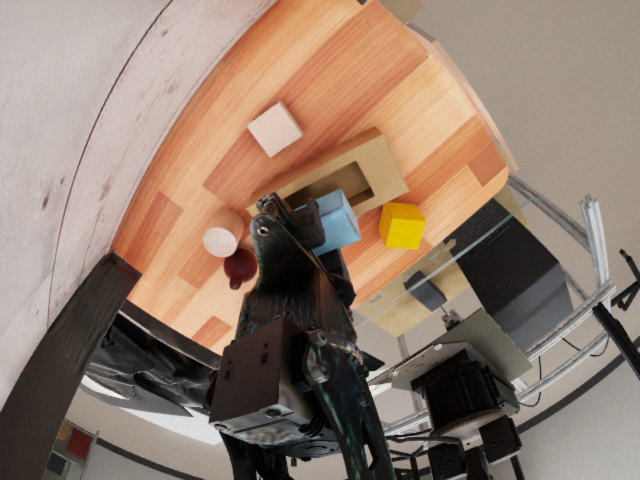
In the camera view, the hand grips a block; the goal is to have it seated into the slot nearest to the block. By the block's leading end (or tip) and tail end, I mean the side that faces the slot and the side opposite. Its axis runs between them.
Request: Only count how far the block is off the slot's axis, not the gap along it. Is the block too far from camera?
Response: Yes
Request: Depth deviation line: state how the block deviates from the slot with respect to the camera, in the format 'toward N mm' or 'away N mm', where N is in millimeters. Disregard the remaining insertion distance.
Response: away 14.9 mm
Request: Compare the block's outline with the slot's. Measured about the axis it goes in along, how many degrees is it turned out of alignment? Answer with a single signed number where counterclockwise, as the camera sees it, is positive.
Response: -2 degrees
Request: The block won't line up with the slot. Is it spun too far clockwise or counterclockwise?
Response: It's spun 2° too far clockwise.
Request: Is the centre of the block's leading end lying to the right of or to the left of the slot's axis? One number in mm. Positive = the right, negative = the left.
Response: -11.8
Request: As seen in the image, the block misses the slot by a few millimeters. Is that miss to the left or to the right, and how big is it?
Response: To the left, 11.8 mm
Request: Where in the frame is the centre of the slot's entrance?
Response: (326, 198)
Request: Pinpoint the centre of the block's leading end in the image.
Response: (311, 220)
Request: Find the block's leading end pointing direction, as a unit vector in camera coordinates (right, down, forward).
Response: [0.00, -0.55, 0.84]
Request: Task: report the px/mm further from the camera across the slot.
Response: 1.3
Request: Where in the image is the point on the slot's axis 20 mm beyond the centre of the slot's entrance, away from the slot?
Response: (328, 210)
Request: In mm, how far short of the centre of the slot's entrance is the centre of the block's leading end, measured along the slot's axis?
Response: 4.5 mm
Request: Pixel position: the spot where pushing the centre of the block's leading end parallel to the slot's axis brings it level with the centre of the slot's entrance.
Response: (311, 217)
